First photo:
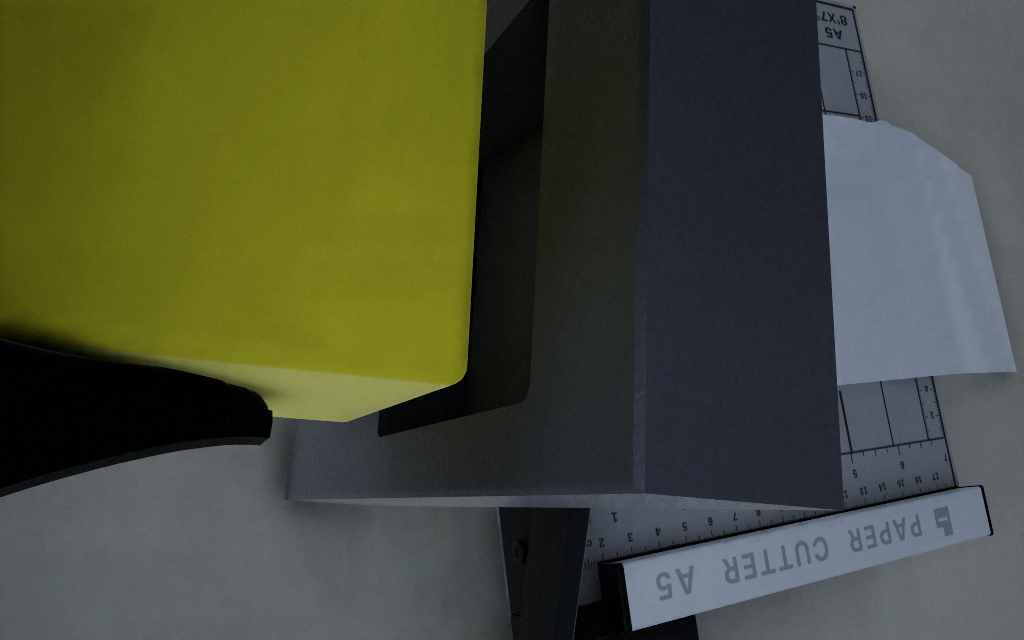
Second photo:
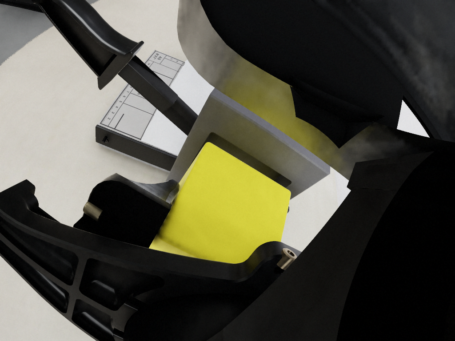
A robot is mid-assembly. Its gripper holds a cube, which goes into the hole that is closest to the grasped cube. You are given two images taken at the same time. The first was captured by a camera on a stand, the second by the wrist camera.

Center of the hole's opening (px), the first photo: [450, 240]
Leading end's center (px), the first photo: [412, 220]
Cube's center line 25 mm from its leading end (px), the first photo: [249, 189]
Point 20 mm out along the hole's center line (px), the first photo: [333, 213]
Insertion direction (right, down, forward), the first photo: [0.89, 0.17, 0.43]
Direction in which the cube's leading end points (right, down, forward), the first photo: [0.91, 0.13, 0.39]
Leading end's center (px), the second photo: [229, 186]
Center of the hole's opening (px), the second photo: [231, 180]
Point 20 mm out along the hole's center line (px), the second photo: [222, 202]
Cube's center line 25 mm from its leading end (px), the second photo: [217, 217]
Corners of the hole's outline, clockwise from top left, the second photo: [211, 130], [293, 182], [246, 214], [182, 178]
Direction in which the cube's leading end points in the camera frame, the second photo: [0.31, -0.75, 0.58]
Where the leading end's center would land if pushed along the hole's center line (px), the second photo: [233, 177]
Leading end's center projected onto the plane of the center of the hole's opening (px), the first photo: [459, 230]

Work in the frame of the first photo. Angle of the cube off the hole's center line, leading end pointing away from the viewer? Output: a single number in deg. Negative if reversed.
-2

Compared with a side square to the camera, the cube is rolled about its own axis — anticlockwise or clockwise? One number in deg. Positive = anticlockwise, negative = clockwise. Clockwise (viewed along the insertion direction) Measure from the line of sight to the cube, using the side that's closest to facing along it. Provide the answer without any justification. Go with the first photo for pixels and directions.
21

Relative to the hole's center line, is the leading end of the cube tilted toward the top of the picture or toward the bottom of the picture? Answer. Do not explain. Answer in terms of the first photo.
Up

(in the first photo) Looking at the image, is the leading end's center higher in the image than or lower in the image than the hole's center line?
Higher

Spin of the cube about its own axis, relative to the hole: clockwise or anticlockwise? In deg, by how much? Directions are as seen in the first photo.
1° clockwise

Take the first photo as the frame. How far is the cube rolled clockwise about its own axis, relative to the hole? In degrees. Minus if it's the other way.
1

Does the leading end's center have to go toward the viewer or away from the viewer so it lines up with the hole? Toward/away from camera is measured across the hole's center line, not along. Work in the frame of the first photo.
Away

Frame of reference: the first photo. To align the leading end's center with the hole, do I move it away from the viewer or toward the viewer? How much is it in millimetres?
3 mm away

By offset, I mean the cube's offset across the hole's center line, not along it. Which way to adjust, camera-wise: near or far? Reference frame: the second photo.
Far.

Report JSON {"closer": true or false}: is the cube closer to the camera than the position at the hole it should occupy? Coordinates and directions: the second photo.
{"closer": true}
